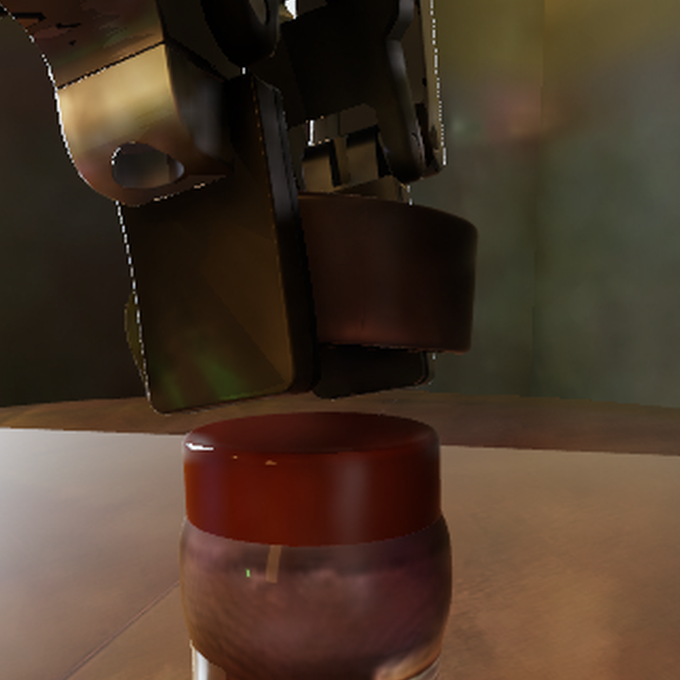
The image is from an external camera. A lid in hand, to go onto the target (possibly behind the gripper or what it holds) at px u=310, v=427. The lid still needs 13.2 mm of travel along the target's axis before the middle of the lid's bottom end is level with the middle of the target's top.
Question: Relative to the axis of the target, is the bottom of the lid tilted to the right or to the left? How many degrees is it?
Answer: left, 4 degrees
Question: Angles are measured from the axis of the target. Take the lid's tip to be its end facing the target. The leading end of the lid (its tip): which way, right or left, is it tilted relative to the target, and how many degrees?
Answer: Left, 4°
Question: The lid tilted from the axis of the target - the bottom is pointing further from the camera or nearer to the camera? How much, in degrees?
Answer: nearer, 5 degrees
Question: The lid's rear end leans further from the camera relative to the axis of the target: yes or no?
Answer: yes
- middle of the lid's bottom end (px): (308, 345)
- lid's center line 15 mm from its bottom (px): (314, 248)
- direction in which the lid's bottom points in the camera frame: [-0.05, 0.99, 0.11]
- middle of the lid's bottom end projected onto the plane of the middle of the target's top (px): (310, 427)
